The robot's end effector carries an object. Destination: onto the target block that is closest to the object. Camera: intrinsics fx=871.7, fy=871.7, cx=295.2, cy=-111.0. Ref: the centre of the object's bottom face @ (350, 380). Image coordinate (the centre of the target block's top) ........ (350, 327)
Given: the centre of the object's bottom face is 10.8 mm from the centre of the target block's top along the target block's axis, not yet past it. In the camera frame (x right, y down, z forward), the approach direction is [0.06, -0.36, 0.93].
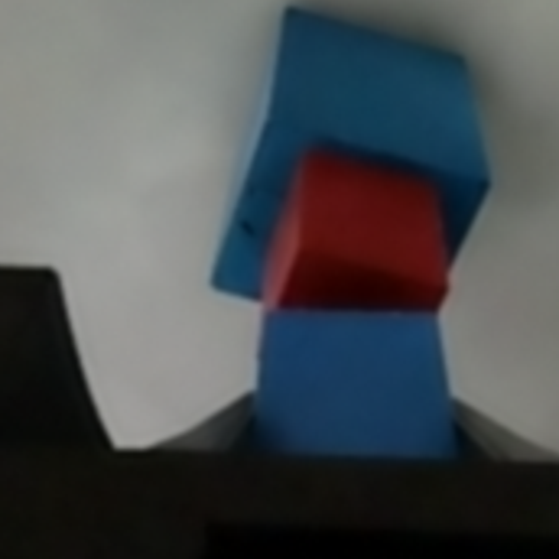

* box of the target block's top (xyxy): [253, 246, 453, 403]
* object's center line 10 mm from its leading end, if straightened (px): (349, 434)
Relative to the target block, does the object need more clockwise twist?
Yes.
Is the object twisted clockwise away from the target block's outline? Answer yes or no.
No
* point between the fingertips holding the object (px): (342, 417)
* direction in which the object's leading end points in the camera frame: [0.05, -0.25, 0.97]
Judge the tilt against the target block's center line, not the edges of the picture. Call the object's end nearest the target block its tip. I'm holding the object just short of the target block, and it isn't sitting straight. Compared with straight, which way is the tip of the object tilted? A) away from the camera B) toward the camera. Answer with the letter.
A
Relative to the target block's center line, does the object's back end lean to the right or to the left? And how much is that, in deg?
1° right
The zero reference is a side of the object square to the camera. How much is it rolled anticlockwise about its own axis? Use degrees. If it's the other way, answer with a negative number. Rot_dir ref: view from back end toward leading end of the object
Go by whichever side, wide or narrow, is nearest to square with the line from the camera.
-1
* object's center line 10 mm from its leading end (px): (350, 429)
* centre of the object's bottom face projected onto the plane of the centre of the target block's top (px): (350, 328)
